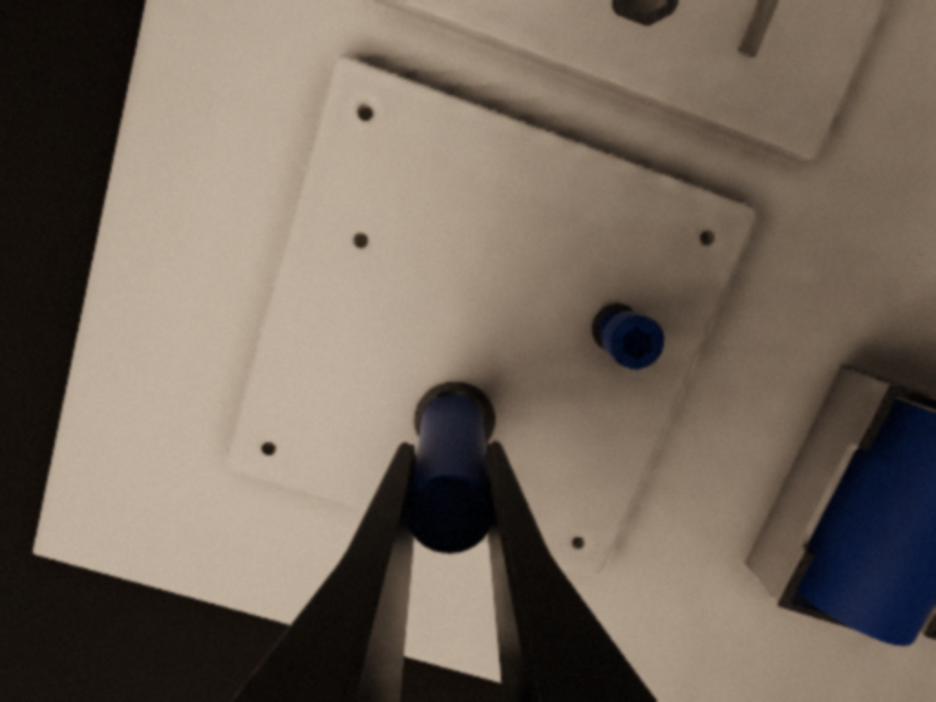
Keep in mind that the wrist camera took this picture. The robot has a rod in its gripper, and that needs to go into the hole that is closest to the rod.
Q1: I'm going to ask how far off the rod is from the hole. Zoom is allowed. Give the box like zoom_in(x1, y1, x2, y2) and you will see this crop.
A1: zoom_in(390, 320, 620, 550)
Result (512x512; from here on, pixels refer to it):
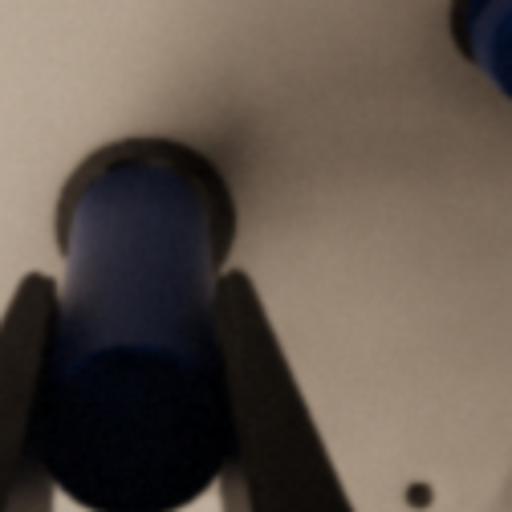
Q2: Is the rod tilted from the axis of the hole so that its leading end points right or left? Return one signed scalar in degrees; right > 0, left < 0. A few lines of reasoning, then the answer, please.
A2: Leading end at [140, 227]
30 mm back along its center line: [136, 334]
If it were straight, that would be at [139, 331]
The difference has a component of 2.7 px left
At about 10.25 px/mm, that's 2.7 / 10.25 = 0.3 mm
Its back end leans asin(0.3 / 30) = 1° that way, so its leading end points right
So: 1
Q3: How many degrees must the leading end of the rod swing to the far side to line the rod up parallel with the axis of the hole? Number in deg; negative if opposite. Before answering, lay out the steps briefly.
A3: If it were straight, the rod would be seen about 20° from end-on
It's seen about 20° from end-on
Its back end leans 20 - 20 = 0°
So: 0
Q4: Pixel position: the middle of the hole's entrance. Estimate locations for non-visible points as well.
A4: [145, 223]
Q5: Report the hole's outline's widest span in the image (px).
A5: 142
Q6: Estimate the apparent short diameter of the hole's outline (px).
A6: 132
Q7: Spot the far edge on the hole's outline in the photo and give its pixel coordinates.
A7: [145, 290]
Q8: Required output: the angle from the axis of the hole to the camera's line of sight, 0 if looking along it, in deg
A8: 19
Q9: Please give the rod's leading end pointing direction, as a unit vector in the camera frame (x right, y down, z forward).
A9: [-0.01, -0.23, 0.97]
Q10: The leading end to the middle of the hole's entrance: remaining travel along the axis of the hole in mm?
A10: 1.3 mm
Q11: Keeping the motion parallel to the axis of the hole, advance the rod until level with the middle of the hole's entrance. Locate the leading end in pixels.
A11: [140, 223]
